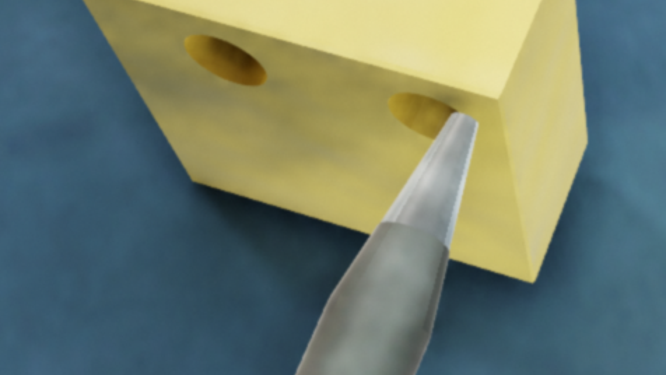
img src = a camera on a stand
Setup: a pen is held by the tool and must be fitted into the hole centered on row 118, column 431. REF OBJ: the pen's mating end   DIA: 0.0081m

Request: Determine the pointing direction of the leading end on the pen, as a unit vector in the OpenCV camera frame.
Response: [0.30, -0.80, 0.51]

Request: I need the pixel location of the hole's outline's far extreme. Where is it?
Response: [423, 135]

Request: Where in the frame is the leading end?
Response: [464, 120]

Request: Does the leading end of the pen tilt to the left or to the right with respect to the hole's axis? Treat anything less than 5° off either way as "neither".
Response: neither

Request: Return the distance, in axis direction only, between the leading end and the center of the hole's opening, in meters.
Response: 0.002

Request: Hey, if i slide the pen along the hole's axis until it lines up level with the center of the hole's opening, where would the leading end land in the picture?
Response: [474, 98]

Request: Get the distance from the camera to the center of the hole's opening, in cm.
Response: 14.7 cm

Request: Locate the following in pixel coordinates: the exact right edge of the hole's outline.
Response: [473, 137]

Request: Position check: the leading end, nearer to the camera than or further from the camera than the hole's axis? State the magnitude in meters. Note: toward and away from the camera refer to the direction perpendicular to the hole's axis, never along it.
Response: 0.008 m nearer

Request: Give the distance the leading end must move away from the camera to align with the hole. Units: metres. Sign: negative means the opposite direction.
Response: 0.008

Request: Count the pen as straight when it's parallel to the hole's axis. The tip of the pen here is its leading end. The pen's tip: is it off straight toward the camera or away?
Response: Toward, by 1.7°.

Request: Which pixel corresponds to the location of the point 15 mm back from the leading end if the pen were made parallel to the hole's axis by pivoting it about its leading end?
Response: [404, 258]

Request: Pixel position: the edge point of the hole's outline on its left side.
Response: [388, 100]
